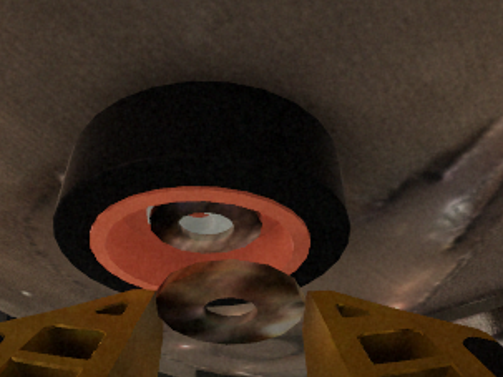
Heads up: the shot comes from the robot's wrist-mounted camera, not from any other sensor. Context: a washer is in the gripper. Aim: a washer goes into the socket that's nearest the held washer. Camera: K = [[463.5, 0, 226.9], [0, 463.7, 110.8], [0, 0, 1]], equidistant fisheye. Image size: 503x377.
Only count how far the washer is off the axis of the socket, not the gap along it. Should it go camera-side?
No.

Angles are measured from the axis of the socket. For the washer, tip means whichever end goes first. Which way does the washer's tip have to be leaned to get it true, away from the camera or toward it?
Toward

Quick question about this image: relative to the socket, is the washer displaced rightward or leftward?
It's displaced rightward.

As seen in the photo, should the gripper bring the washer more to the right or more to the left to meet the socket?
It should bring it more to the left.

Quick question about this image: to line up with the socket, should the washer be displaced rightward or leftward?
It should be displaced leftward.
